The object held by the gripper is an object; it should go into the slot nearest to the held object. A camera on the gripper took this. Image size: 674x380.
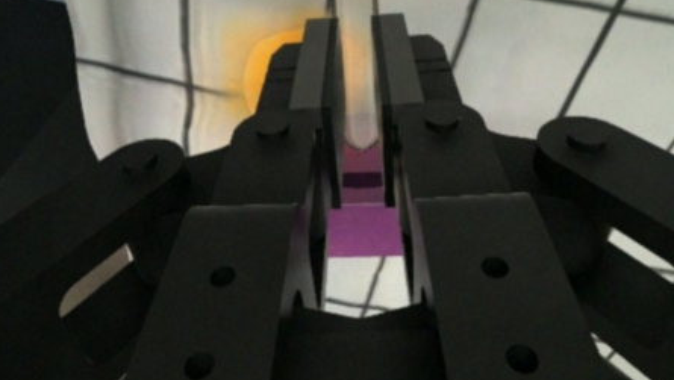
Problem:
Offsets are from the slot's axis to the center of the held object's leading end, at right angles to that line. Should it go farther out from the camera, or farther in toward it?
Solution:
Farther out from the camera, 5 mm.
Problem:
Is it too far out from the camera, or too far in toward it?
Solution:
Too far in toward the camera, 5 mm.
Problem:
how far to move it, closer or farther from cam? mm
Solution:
farther, 5 mm
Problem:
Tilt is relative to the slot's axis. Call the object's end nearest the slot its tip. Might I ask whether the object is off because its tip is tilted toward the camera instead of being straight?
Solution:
Yes
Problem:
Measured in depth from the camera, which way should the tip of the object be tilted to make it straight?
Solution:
Away from the camera
